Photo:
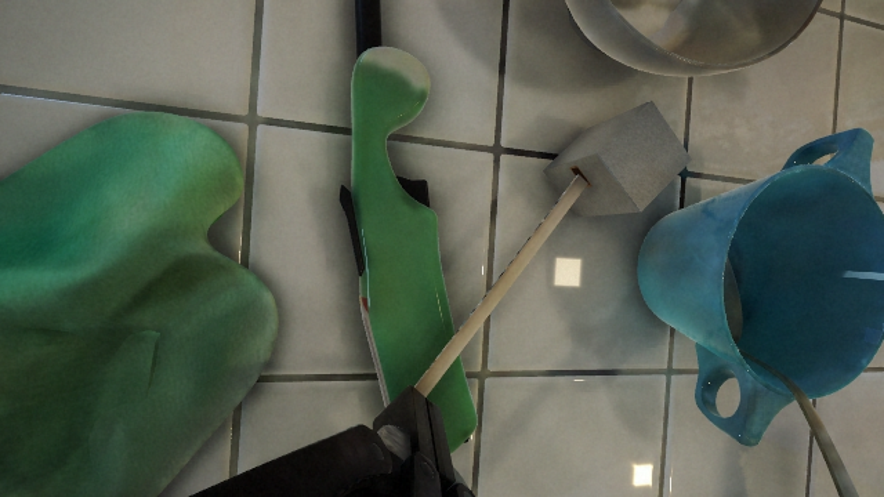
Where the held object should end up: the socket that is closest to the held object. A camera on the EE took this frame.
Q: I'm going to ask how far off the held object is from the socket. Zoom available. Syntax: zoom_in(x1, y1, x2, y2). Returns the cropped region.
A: zoom_in(530, 120, 670, 260)
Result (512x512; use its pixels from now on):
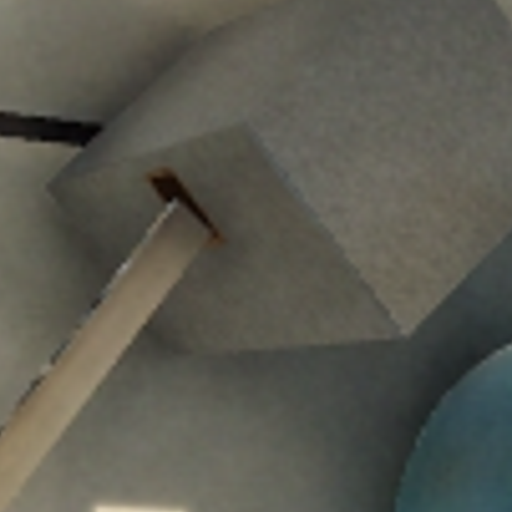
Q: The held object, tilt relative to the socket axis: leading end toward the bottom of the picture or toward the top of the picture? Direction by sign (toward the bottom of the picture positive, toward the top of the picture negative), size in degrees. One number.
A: -8
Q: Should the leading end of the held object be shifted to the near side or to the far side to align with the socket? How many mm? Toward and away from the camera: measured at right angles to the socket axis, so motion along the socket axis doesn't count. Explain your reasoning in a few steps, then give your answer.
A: Leading end at (192, 217), socket at (184, 208)
Gap along the axis ≈ 1.1 mm
Pushed straight in, it lands at (198, 211)
Its miss has a component of 7.8 px to the near side
Scale that way ≈ 4.29 px/mm
Offset = 7.8 / 4.29 = 1.8 mm
Answer: Far side, 1.8 mm
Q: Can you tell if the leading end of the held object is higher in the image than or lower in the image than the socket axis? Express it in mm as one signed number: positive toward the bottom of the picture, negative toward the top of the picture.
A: 1.5
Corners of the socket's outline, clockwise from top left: (148, 179), (172, 172), (221, 237), (196, 242)
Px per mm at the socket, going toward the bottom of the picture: 8.1
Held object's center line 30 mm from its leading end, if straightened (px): (25, 379)
